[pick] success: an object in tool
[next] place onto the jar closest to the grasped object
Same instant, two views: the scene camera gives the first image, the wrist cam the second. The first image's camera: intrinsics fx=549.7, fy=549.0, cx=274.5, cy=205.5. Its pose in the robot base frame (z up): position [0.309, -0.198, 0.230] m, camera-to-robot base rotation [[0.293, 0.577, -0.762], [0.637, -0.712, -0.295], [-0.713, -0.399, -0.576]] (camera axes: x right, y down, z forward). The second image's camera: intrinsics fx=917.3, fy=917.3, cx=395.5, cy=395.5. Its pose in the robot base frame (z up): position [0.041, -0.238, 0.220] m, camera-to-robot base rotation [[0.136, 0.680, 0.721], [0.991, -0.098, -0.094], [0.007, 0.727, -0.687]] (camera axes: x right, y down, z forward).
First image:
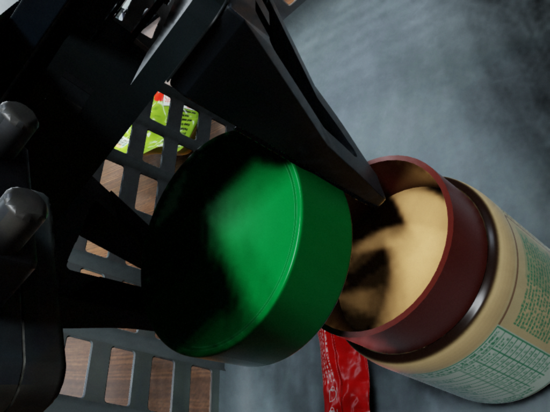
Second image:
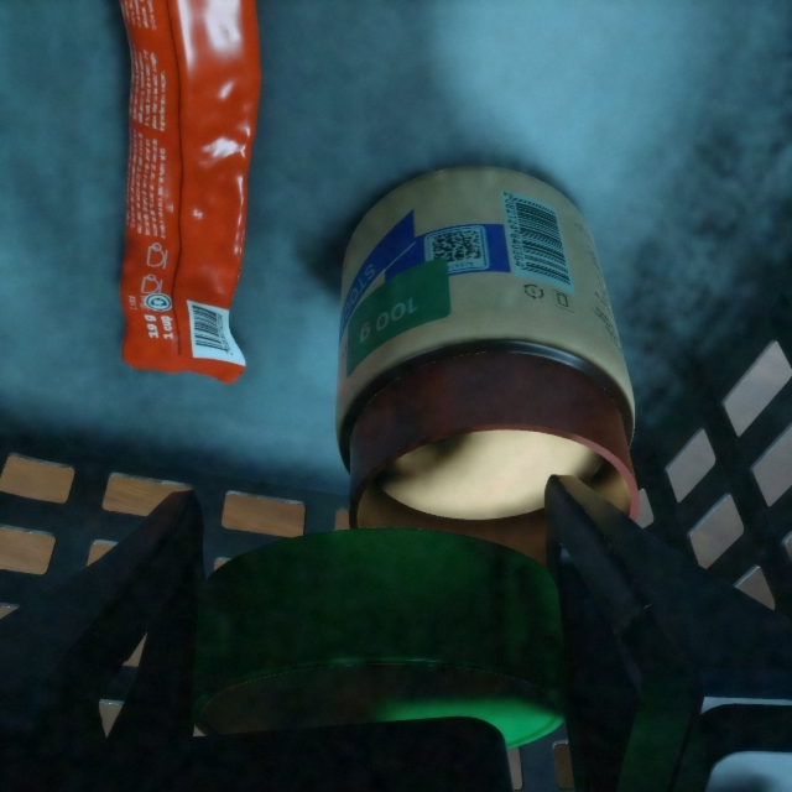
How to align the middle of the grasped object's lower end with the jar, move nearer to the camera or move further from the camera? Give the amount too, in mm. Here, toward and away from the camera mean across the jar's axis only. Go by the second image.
4 mm further
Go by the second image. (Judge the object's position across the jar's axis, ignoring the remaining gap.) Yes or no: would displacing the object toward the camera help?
No
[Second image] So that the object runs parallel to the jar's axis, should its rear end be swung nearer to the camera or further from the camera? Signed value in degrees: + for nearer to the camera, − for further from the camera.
9
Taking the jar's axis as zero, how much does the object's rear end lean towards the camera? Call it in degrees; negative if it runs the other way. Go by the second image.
-9
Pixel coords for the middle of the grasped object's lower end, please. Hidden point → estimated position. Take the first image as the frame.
(262, 254)
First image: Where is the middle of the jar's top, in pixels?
(365, 241)
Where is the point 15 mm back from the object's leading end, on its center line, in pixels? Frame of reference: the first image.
(226, 242)
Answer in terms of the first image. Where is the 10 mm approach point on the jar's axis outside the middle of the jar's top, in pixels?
(344, 229)
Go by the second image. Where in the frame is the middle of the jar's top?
(493, 519)
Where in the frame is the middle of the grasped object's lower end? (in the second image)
(379, 606)
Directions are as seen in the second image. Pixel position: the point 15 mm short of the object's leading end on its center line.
(380, 687)
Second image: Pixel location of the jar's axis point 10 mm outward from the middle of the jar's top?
(497, 561)
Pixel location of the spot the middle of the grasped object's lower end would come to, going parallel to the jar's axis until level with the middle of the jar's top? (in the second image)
(380, 511)
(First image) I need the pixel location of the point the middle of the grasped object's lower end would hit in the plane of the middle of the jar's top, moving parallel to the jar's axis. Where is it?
(310, 277)
